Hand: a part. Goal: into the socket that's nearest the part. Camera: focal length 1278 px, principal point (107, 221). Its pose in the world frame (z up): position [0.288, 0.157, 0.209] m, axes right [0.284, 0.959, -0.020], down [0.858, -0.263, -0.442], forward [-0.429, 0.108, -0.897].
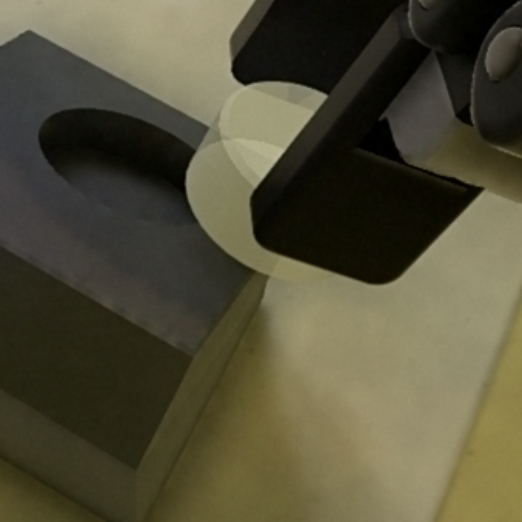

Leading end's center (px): (272, 207)
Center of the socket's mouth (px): (132, 163)
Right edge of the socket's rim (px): (222, 204)
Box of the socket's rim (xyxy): [39, 108, 224, 224]
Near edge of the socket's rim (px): (106, 206)
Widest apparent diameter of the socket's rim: 198 px
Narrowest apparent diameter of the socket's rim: 94 px
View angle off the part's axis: 50°
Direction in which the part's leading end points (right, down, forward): [-0.33, 0.64, 0.69]
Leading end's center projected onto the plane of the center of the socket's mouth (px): (255, 240)

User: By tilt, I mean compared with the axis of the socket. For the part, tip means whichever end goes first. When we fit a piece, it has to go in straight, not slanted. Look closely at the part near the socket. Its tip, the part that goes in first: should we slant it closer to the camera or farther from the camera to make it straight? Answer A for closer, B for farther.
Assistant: A

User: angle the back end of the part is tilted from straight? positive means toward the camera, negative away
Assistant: +13°

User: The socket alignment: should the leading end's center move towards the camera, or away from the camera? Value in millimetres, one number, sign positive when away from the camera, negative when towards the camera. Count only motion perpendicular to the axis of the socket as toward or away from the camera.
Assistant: 5.7

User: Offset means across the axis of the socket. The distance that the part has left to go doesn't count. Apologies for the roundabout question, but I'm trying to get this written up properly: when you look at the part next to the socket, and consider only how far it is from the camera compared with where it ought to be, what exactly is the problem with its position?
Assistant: It's too close to the camera

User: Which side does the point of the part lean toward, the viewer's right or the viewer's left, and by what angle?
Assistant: The viewer's left, 4°

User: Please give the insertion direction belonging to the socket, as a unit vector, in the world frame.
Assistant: [0.36, -0.47, -0.80]

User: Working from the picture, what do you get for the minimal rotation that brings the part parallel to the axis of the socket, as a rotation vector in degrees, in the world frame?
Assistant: [-5, -12, 4]

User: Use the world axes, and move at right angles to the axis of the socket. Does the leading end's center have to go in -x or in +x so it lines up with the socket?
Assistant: -x
